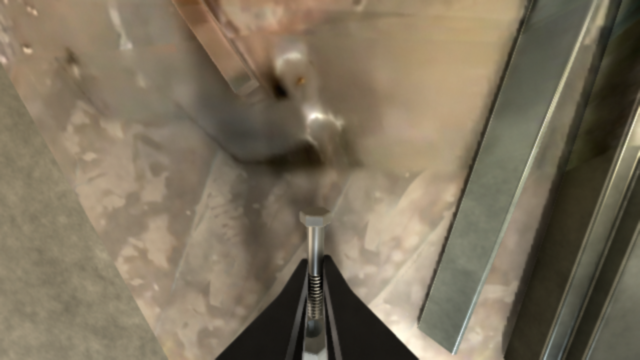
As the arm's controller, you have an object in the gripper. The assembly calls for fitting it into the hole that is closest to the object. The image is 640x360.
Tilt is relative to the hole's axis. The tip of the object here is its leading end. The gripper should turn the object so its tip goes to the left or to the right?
So the tip goes to the right.
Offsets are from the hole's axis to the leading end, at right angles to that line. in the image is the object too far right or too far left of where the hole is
too far right
